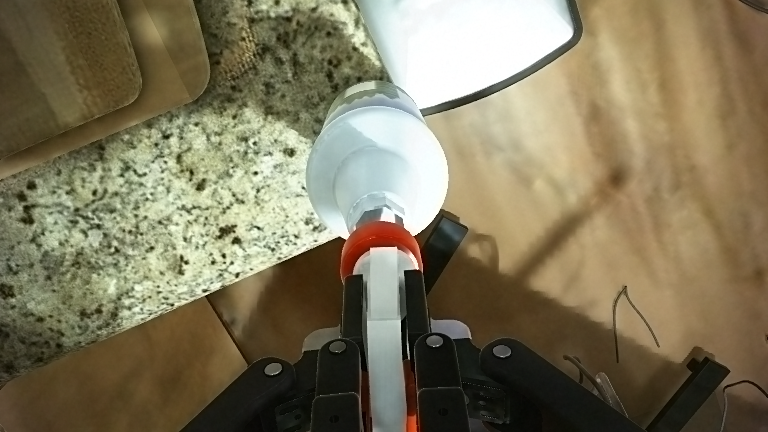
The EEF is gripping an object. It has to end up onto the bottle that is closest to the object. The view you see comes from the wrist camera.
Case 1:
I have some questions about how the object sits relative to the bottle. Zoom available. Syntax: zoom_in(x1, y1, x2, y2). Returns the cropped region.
zoom_in(280, 130, 560, 410)
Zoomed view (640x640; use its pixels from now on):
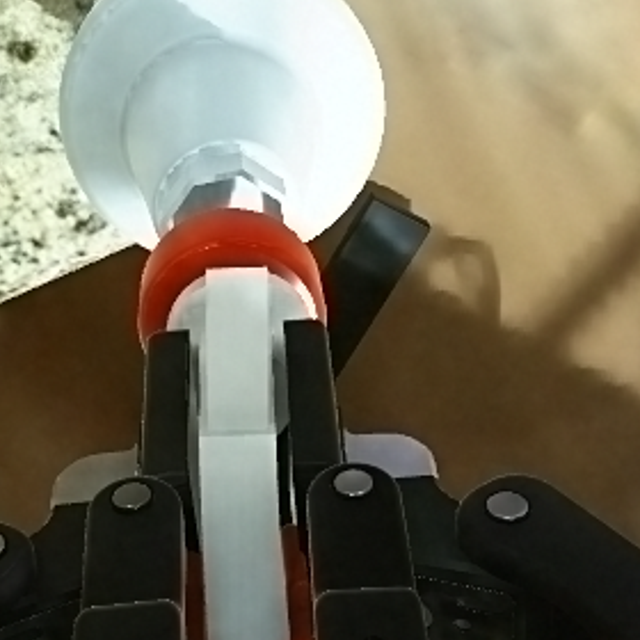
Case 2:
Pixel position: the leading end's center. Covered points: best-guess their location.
(230, 291)
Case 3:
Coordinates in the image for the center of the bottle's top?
(228, 234)
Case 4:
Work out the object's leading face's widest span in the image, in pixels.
179 px
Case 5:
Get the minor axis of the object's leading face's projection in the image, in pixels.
163 px
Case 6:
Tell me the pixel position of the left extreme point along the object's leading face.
(141, 296)
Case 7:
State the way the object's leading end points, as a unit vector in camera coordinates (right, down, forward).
[-0.03, -0.35, 0.94]
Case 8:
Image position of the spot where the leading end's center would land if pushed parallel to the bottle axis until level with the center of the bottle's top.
(228, 244)
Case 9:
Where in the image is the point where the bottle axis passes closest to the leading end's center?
(230, 280)
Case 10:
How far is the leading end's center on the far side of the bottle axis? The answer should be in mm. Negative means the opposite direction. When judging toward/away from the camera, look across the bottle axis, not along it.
2.2
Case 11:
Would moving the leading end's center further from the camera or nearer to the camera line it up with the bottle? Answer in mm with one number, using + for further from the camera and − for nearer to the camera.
-2.2
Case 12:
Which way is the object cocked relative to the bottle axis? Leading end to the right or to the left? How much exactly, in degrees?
0°
